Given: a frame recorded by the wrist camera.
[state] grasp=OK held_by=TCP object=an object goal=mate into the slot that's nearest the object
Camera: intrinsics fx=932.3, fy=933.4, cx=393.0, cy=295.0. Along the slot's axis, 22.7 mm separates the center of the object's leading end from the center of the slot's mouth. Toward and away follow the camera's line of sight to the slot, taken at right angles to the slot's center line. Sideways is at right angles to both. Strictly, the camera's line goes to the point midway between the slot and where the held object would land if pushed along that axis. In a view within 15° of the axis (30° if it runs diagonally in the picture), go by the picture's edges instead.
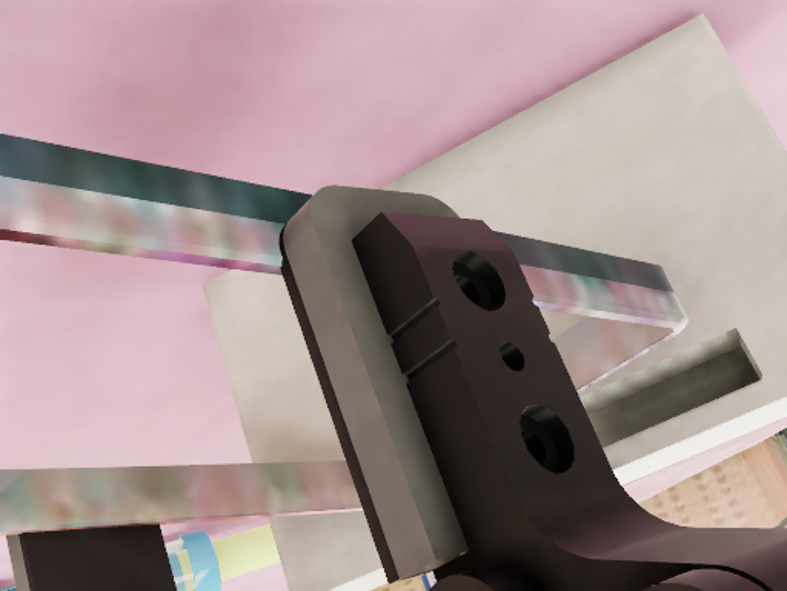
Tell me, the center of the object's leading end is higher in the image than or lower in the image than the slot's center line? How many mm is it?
1.2 mm higher
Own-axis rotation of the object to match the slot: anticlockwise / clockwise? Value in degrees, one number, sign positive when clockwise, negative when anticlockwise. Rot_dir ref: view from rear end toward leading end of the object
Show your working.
Across its leading end, its midline runs from [501, 379] to [518, 431]
Matched to the slot, that would run from [500, 379] to [519, 430]
So it's rolled about 1° clockwise
So: -1
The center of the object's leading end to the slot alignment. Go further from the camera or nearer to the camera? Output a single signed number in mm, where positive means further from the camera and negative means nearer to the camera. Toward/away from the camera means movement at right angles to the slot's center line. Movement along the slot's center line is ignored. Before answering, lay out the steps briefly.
Leading end at [509, 404], slot at [558, 437]
Gap along the axis ≈ 22.7 mm
Pushed straight in, it lands at [541, 421]
Its miss has a component of 21.8 px further from the camera
Scale that way ≈ 5.04 px/mm
Offset = 21.8 / 5.04 = 4.3 mm
So: -4.3
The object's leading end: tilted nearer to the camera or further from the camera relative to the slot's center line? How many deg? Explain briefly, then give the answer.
Leading end at [509, 404]
50 mm back along its center line: [273, 391]
If it were straight, that would be at [401, 348]
The difference has a component of 111.8 px further from the camera
At about 6.57 px/mm, that's 111.8 / 6.57 = 17.0 mm
Its rear end leans asin(17.0 / 50) = 20° that way, so its leading end points nearer to the camera
So: 20° nearer
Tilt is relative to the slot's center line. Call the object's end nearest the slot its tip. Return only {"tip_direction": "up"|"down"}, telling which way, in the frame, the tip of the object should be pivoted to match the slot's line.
{"tip_direction": "down"}
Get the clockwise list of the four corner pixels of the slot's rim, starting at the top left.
[377, 488], [736, 327], [763, 378], [394, 538]
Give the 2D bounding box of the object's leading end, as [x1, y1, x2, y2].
[373, 269, 695, 509]
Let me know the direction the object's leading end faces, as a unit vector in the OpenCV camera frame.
[0.74, 0.11, 0.66]
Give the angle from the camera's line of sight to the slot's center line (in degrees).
15
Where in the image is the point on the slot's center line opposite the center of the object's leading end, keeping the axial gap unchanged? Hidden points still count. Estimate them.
[528, 422]
